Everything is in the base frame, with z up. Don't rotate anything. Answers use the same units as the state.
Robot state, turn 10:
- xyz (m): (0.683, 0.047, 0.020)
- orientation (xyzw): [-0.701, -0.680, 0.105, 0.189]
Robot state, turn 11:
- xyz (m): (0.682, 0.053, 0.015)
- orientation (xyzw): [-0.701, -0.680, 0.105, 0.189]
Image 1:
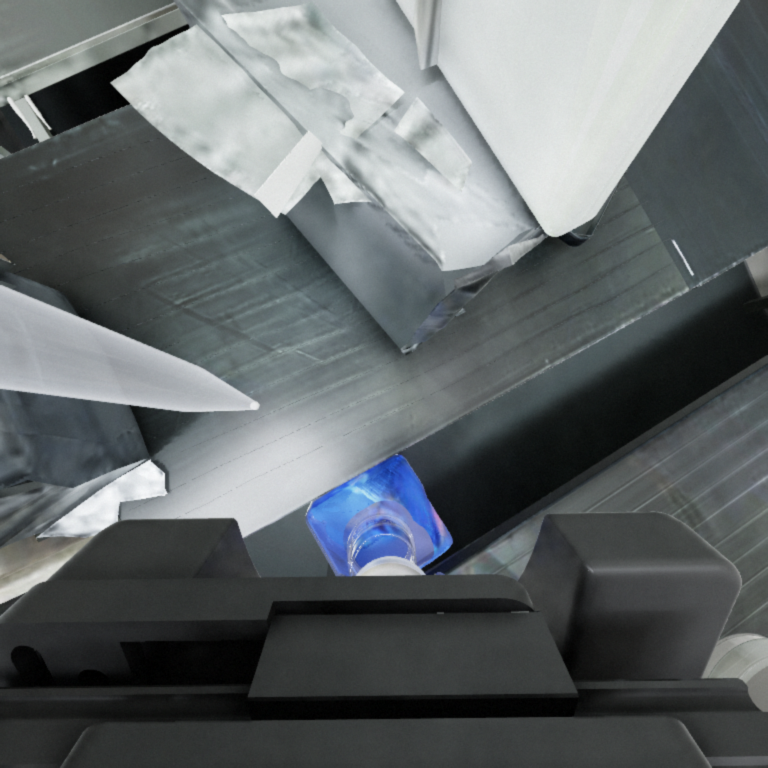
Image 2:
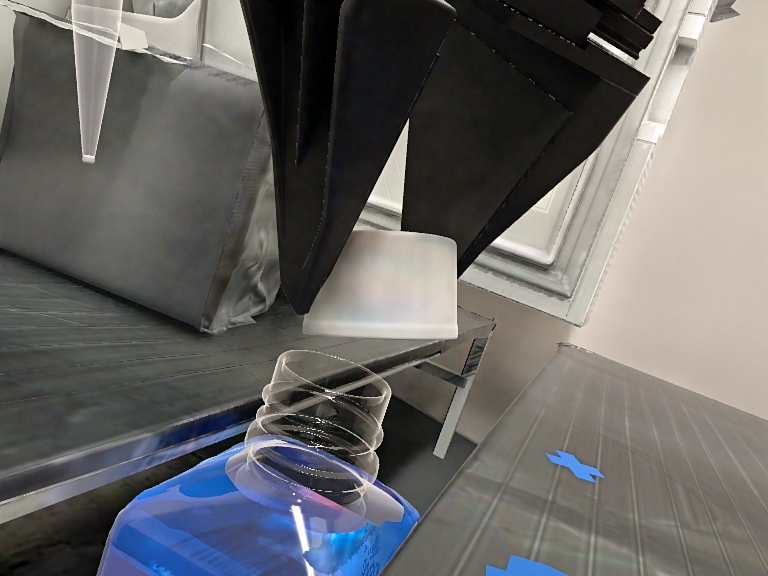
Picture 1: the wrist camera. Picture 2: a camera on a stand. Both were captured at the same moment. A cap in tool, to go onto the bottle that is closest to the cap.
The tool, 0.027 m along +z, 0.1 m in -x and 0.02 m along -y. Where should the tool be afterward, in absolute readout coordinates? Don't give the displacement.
(0.582, 0.033, 0.042)

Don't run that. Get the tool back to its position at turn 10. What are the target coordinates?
(0.683, 0.047, 0.020)
